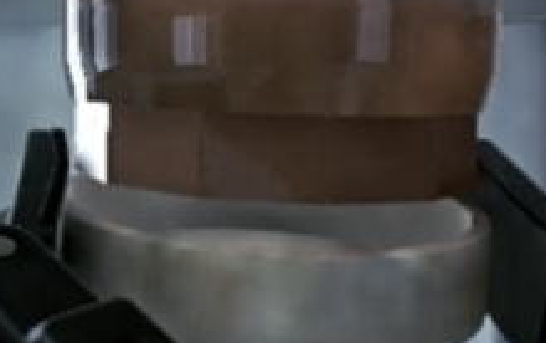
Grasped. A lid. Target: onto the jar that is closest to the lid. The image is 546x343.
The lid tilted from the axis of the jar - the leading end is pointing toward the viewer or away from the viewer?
toward
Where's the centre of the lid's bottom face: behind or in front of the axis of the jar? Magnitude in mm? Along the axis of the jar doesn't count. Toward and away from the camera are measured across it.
Can't tell exactly from this view: probably between 8 mm in front and 7 mm behind. A closer look or another angle would help.
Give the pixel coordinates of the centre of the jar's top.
(267, 172)
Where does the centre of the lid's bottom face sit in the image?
(261, 196)
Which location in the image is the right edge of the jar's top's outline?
(469, 181)
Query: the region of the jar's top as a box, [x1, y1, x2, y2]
[78, 151, 471, 204]
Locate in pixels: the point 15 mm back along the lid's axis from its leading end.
(258, 281)
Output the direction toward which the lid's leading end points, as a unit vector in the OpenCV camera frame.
[0.03, -1.00, -0.03]
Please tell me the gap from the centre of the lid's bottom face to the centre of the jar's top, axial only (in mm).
4 mm
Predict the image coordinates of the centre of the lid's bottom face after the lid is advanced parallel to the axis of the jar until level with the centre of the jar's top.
(261, 172)
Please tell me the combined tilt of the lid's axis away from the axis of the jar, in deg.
4 deg
